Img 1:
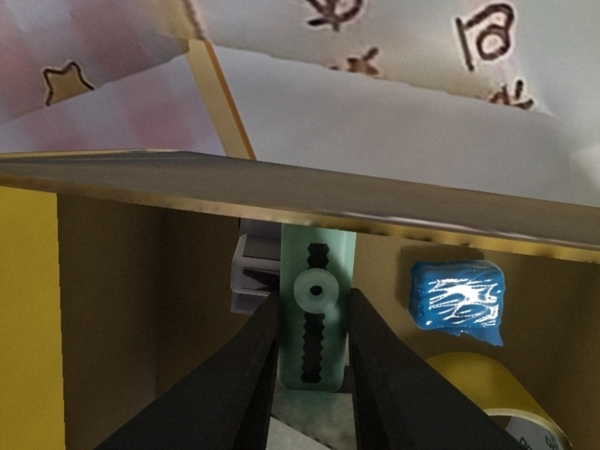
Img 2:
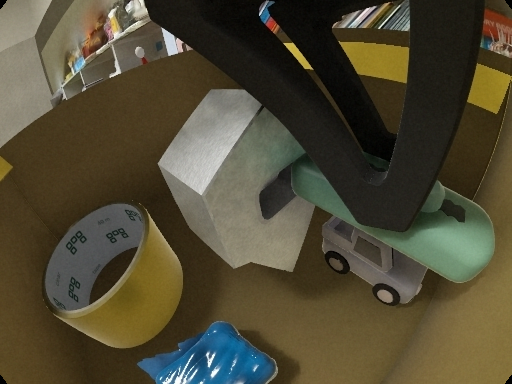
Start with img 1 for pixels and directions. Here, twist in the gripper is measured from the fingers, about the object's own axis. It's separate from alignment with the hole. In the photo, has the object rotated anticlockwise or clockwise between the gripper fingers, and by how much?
It has rotated 2° anticlockwise between the fingers.
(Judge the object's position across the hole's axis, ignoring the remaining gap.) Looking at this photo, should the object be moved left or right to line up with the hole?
It should be moved right.
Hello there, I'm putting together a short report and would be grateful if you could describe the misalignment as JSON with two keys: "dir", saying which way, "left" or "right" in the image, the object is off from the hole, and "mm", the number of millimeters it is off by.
{"dir": "left", "mm": 11.1}
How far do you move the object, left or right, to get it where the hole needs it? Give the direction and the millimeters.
11.1 mm right
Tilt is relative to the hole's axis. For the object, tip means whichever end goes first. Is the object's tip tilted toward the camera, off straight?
Yes.
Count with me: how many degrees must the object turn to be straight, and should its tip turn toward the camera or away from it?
4 degrees, away from the camera.
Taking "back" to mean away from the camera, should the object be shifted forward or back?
back
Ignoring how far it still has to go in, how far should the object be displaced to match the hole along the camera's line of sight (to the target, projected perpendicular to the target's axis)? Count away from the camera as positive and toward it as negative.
+5.2 mm
